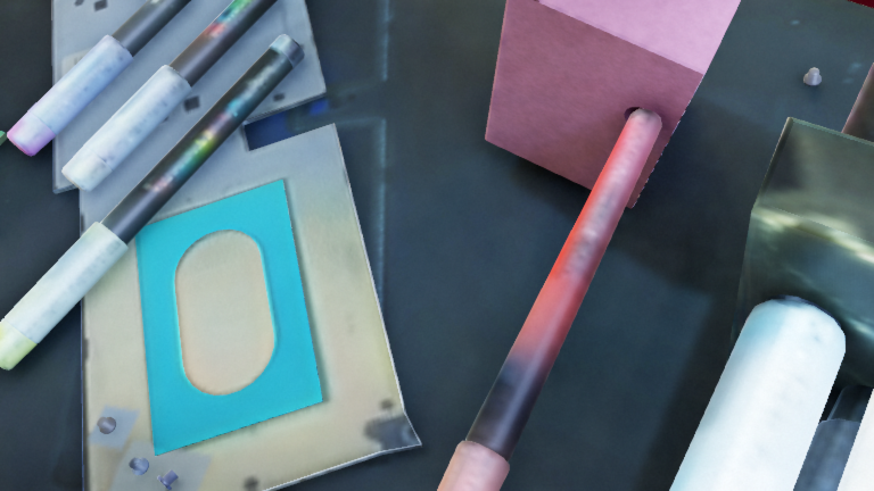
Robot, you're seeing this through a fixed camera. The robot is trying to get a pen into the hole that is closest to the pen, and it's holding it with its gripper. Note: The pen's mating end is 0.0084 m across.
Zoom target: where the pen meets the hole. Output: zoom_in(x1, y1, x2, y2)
zoom_in(590, 50, 750, 210)
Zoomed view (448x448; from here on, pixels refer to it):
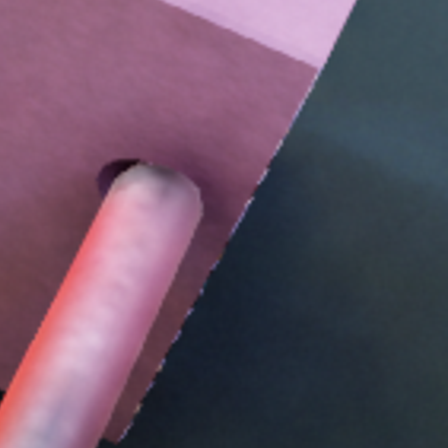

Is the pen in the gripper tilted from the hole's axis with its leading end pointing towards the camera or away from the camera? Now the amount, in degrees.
0°

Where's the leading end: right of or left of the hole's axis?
Right

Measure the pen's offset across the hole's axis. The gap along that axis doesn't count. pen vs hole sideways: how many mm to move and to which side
0.9 mm, left

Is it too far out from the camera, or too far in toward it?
Too far in toward the camera, 4.8 mm.

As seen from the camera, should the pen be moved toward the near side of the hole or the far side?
far

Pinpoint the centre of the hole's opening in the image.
(147, 195)

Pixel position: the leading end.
(165, 184)

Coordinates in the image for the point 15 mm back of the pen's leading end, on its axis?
(98, 321)

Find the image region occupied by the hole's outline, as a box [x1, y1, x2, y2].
[96, 159, 199, 230]

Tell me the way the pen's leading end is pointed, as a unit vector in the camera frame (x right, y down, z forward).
[0.45, -0.81, 0.37]

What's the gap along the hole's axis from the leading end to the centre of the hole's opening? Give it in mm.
1.5 mm

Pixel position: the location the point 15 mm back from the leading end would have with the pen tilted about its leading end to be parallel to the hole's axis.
(96, 320)

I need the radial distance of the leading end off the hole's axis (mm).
4.9
